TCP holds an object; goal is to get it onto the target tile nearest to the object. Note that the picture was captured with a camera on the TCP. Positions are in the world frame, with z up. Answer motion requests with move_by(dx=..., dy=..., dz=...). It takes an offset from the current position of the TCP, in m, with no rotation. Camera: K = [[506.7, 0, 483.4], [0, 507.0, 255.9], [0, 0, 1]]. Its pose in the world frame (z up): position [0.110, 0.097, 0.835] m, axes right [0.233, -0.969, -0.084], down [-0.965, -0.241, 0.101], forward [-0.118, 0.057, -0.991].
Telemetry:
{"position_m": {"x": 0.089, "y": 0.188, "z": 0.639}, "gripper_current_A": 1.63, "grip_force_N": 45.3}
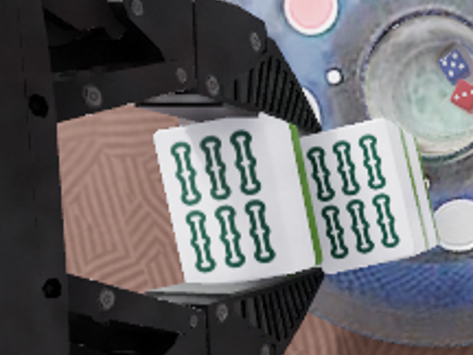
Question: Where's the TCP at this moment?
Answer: {"x": 0.089, "y": 0.188, "z": 0.639}

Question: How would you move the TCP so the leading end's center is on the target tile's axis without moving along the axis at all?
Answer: move_by(dx=0.009, dy=-0.030, dz=0.000)
